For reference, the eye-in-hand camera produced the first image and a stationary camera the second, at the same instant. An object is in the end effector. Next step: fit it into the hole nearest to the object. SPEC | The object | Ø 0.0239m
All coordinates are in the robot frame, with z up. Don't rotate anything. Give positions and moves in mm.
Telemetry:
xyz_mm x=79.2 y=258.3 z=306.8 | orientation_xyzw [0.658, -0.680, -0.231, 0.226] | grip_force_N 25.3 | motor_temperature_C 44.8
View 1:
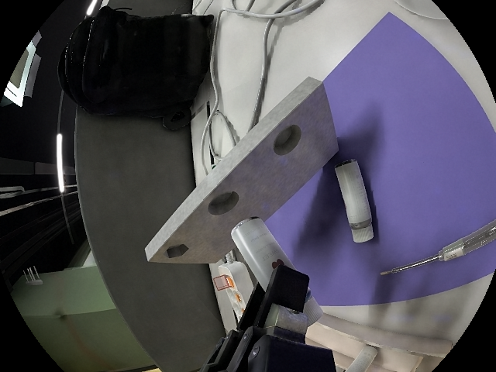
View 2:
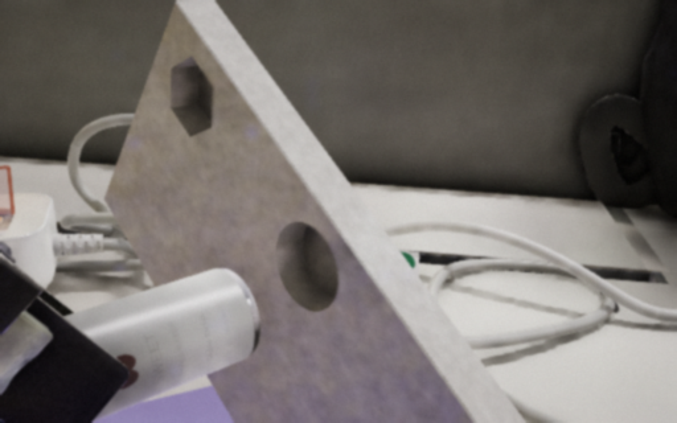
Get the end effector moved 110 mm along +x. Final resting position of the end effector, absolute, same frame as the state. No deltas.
x=189.2 y=258.3 z=306.8
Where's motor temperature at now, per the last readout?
44.8 C
